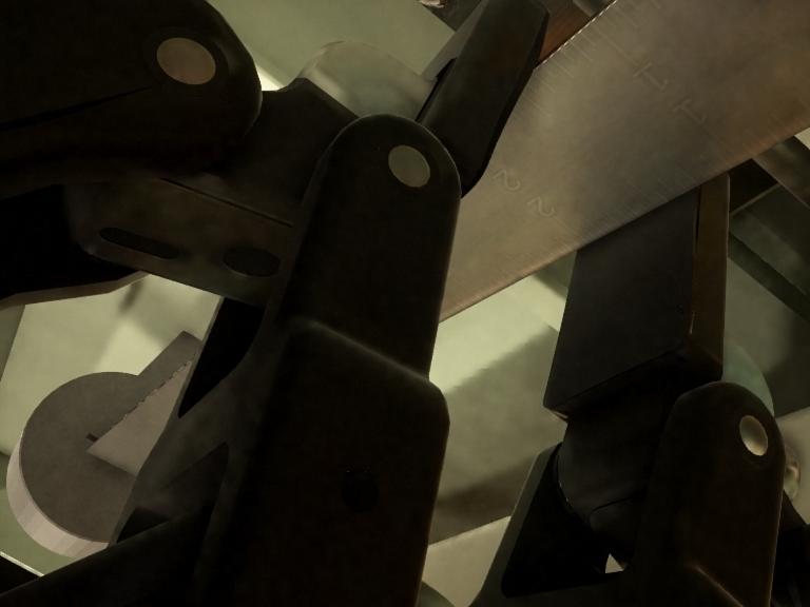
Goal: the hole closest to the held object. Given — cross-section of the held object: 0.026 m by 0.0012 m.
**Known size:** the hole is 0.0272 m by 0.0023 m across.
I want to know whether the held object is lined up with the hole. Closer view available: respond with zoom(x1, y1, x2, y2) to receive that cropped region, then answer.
zoom(30, 360, 210, 540)
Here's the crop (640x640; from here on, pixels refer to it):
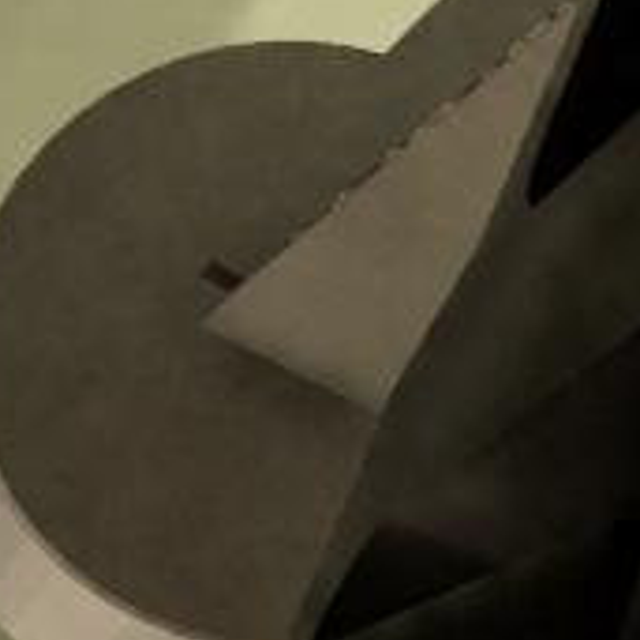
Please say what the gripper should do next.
Swing the held object's tail end 7 deg up in the image, pivoting on its leading end. Turn it 6 deg clockwise, as seen from its tail end. Move the held object 6.6 mm up in the image. Then slide it straight in.
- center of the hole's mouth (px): (307,329)
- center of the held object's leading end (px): (304,371)
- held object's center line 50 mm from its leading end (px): (417,295)
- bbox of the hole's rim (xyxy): [199, 258, 412, 399]
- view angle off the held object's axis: 14 deg
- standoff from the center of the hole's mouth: 5.4 mm
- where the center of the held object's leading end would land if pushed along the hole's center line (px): (293,384)
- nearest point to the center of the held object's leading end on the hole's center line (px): (318,316)
